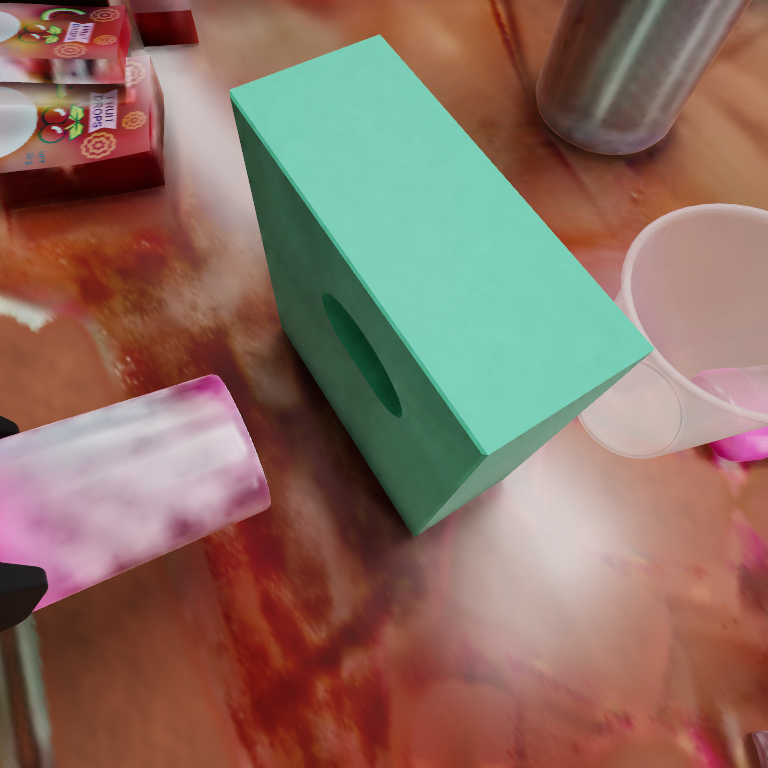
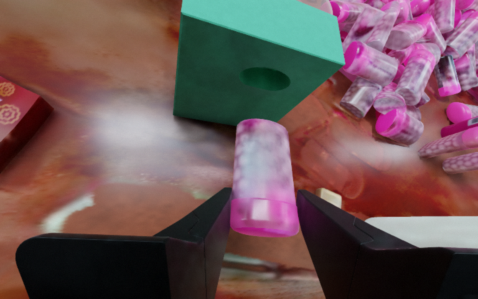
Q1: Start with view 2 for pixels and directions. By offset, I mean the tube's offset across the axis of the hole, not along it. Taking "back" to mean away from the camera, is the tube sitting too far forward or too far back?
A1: too far back
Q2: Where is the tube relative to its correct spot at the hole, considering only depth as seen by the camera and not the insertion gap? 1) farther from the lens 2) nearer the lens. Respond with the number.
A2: 1
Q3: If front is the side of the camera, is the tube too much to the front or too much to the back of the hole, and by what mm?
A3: Too much to the back, 7.8 mm.
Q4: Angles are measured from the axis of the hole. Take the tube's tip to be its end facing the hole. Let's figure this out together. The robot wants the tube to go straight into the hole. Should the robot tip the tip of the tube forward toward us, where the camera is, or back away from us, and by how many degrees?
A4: Forward toward us, 12 degrees.
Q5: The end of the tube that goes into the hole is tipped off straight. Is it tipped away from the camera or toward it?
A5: away
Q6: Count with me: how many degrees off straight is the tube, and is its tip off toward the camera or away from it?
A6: 12 degrees, away from the camera.
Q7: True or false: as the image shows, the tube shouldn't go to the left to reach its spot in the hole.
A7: True
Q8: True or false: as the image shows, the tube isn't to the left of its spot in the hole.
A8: False
